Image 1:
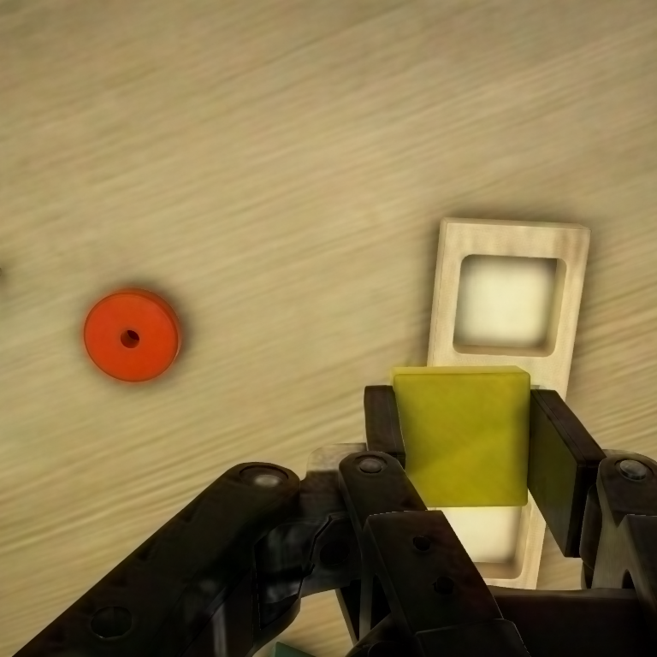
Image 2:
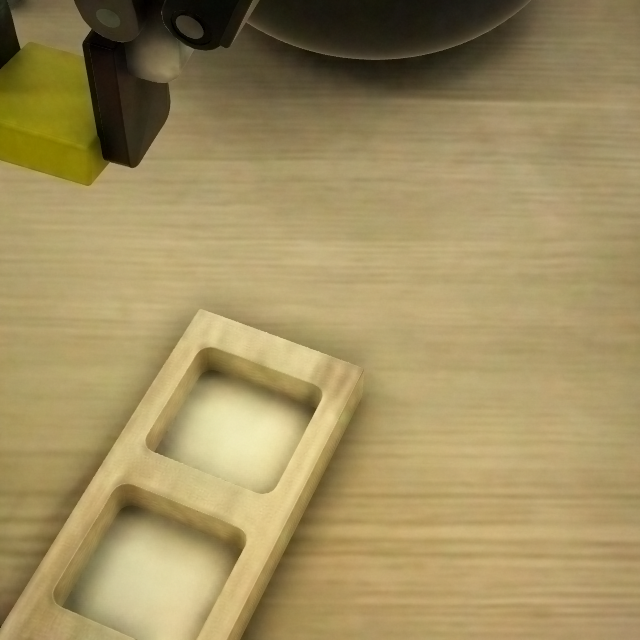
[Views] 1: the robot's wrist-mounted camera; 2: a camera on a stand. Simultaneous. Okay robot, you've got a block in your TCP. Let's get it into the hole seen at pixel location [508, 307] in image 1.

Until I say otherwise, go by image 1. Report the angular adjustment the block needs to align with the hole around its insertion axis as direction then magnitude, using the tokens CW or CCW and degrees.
CW 3

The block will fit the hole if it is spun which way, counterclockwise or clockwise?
clockwise

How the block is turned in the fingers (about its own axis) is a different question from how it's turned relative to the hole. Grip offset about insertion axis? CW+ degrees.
-2°

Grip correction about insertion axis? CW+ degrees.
+2°

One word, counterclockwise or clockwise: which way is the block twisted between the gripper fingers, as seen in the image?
counterclockwise

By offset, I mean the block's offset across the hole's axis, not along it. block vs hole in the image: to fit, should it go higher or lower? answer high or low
high

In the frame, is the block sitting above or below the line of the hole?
Below

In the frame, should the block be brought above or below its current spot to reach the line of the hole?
Above

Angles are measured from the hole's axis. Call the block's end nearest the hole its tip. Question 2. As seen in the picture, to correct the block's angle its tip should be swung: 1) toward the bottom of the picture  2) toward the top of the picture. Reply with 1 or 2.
2

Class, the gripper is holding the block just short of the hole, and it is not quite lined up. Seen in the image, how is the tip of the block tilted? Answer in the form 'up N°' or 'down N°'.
down 10°

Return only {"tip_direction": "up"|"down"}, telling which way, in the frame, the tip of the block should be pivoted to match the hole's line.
{"tip_direction": "up"}

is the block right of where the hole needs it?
no
